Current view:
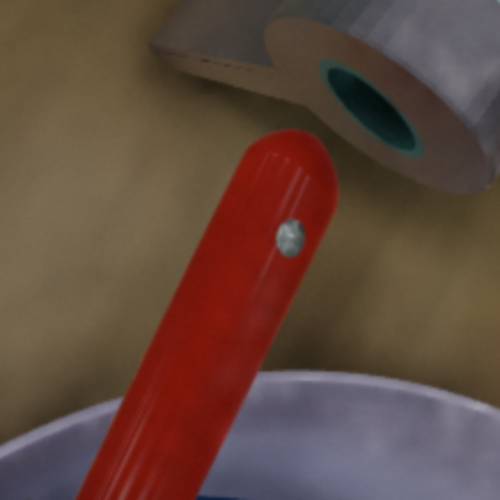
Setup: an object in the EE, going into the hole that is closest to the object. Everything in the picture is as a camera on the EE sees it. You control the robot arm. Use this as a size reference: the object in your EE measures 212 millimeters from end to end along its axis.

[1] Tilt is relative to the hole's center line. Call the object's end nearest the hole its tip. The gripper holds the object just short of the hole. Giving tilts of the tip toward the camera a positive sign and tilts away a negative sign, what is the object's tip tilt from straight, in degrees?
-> -7°

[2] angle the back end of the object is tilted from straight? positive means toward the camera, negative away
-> +7°

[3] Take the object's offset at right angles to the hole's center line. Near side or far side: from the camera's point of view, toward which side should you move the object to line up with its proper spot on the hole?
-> Near side

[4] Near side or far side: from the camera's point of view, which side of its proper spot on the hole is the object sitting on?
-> Far side

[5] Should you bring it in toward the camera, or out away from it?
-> In toward the camera

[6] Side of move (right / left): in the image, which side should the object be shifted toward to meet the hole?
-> Right

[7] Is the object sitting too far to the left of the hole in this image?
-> Yes

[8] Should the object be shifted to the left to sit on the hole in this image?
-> No

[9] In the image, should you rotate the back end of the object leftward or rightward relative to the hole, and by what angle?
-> Leftward, 10°
